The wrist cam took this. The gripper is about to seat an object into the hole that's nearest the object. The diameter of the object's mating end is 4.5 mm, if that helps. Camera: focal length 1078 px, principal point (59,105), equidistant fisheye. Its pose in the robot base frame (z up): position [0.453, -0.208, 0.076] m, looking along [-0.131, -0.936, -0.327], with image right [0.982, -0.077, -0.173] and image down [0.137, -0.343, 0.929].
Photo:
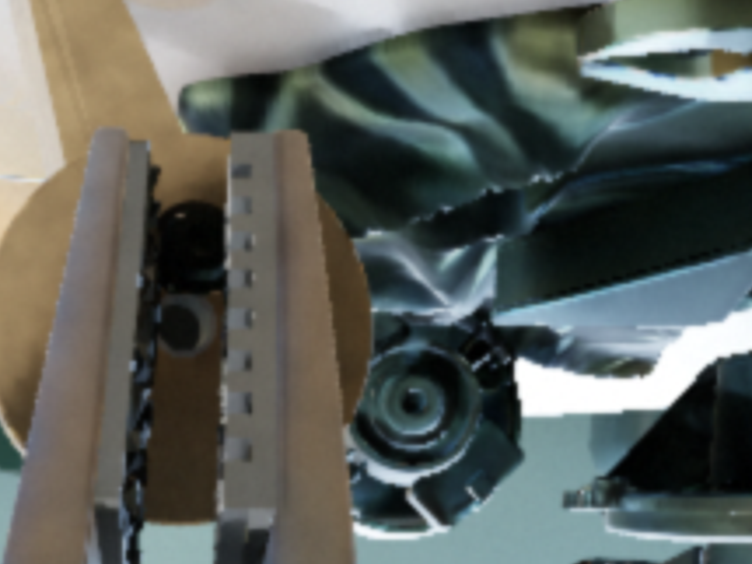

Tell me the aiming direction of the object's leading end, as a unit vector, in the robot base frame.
[-0.19, -0.97, 0.17]

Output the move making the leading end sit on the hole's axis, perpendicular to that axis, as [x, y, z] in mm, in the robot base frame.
[4.0, -0.5, 2.4]

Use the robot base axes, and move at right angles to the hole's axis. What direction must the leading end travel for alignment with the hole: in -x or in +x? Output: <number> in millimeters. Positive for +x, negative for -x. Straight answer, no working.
4.0

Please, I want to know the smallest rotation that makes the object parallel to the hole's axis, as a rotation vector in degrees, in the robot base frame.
[10, -1, 3]

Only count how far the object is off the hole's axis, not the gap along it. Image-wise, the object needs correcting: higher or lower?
Lower

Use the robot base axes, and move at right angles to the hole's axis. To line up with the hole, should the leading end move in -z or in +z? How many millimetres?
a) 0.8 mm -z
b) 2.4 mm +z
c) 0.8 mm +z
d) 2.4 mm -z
b

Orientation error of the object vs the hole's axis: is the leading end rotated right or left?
left

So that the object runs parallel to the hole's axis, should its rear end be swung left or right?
left

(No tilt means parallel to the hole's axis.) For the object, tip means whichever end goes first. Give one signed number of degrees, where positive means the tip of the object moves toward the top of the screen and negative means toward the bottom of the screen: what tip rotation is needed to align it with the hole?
9

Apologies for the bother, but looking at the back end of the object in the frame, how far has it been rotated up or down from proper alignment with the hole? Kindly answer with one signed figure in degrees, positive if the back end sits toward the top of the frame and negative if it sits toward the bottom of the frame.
+9°
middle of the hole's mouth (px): (183,323)
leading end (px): (176,276)
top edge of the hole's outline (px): (183,296)
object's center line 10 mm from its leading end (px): (200,243)
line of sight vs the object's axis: 24 degrees
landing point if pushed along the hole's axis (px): (154,299)
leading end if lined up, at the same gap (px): (209,303)
